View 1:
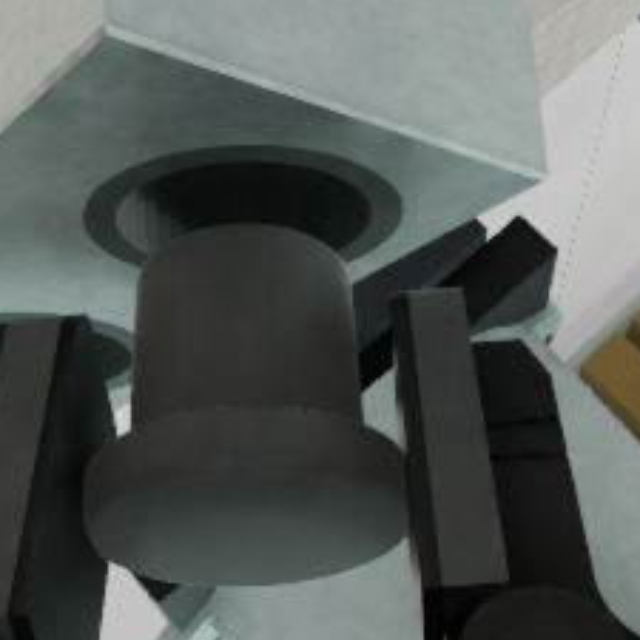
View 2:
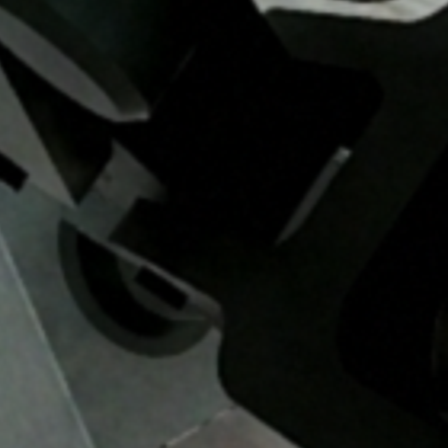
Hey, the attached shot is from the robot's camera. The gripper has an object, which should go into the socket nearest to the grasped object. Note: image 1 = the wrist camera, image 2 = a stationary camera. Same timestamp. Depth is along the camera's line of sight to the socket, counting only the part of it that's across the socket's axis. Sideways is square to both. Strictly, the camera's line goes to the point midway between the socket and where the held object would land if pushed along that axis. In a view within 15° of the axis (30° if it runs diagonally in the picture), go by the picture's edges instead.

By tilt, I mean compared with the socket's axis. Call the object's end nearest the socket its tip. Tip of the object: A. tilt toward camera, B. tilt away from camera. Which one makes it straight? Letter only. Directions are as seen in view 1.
A

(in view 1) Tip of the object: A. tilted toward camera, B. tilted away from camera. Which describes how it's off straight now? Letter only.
B
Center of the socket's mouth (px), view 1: (244, 220)
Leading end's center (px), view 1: (243, 276)
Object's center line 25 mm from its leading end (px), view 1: (249, 507)
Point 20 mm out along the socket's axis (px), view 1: (251, 407)
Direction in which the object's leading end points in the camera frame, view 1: [-0.06, -0.87, 0.48]
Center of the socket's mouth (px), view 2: (148, 260)
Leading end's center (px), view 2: (173, 253)
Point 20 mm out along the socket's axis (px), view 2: (228, 231)
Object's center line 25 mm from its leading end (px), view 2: (273, 236)
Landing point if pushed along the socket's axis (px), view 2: (149, 262)
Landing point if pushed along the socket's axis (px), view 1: (241, 219)
